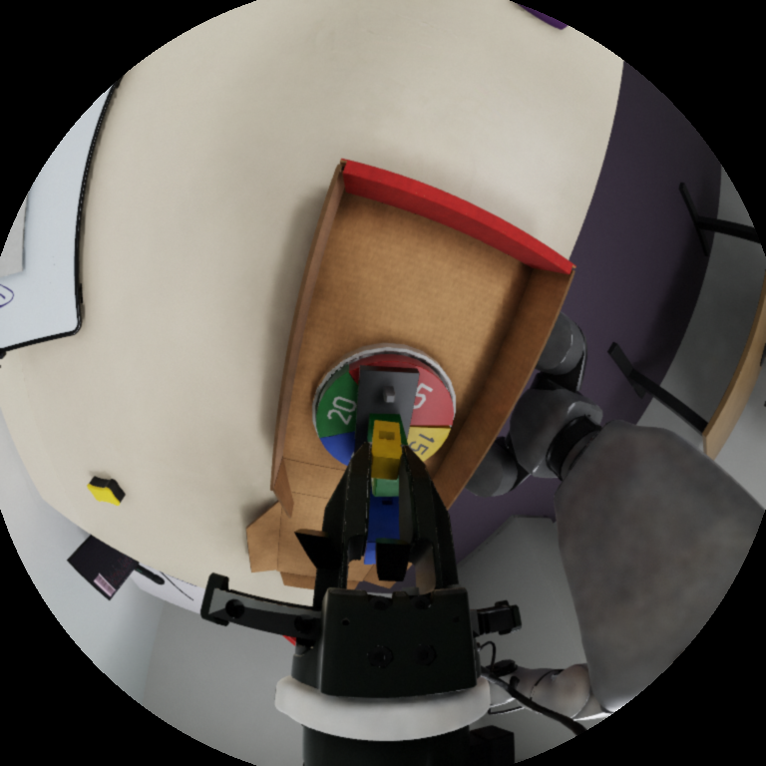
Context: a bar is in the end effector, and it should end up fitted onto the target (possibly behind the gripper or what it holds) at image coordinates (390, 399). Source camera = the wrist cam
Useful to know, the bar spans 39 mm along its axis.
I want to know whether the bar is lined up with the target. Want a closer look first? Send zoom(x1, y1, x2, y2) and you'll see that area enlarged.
zoom(320, 360, 430, 470)
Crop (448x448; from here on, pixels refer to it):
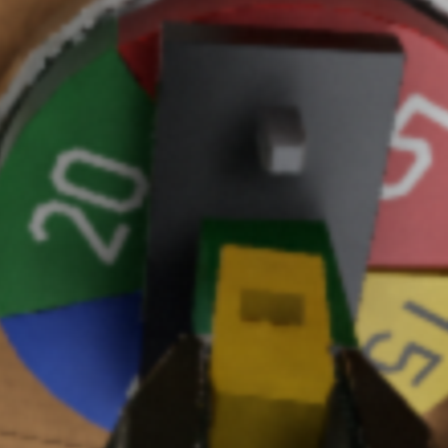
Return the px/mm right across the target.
6.4
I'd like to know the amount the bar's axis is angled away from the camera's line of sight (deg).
25
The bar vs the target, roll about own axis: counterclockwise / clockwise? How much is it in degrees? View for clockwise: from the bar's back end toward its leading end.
2° clockwise
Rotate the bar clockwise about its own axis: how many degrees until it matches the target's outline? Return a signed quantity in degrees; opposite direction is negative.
-2
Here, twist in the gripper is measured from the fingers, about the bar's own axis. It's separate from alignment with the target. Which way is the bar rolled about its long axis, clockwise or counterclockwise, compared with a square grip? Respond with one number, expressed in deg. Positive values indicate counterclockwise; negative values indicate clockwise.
-1
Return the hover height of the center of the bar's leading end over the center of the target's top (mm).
24.2
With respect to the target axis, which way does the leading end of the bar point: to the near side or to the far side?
Far side
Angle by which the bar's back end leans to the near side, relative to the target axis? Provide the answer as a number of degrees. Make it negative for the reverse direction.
+13
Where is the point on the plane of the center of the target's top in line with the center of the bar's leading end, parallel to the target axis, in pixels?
x=249, y=202
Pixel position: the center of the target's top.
x=286, y=159
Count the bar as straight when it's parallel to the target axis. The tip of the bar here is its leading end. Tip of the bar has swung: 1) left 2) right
2
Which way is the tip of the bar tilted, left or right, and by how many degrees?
Right, 4 degrees
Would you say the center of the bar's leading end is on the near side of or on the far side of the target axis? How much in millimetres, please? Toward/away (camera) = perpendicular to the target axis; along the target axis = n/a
6.5 mm to the far side
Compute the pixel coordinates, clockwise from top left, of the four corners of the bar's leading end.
x=222, y=243, x=322, y=255, x=308, y=342, x=211, y=331
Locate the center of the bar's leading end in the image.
x=266, y=294
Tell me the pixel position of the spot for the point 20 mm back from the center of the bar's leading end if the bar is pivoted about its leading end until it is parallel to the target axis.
x=282, y=388
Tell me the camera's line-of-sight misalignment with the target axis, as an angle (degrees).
31
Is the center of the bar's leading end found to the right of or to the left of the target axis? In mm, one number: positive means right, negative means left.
-7.0
